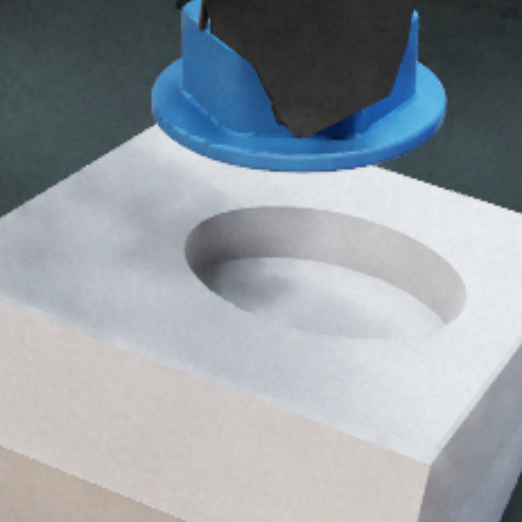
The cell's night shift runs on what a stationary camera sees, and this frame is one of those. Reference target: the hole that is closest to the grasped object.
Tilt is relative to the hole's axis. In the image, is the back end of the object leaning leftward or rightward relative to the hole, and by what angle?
Leftward, 9°

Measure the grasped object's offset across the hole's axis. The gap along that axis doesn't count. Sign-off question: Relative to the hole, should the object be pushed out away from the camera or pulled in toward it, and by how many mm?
Out away from the camera, 4 mm

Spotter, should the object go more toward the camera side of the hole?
No

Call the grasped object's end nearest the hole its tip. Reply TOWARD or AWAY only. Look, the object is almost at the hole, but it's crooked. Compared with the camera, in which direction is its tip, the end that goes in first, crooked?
AWAY

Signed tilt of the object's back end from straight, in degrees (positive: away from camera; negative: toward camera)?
-5°

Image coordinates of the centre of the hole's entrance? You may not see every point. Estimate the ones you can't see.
[325, 268]

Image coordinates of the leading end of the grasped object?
[298, 108]

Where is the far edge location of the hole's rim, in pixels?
[334, 211]

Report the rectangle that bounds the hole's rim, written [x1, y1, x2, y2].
[184, 205, 467, 339]

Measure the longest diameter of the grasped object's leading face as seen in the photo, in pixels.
293

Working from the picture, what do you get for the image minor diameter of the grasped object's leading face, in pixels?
125

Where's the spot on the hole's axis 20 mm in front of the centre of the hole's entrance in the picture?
[355, 119]

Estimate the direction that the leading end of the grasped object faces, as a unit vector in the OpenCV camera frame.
[0.00, 0.89, 0.46]

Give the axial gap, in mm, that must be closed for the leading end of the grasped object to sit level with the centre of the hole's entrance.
21 mm

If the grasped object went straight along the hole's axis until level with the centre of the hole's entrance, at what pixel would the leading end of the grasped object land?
[267, 271]
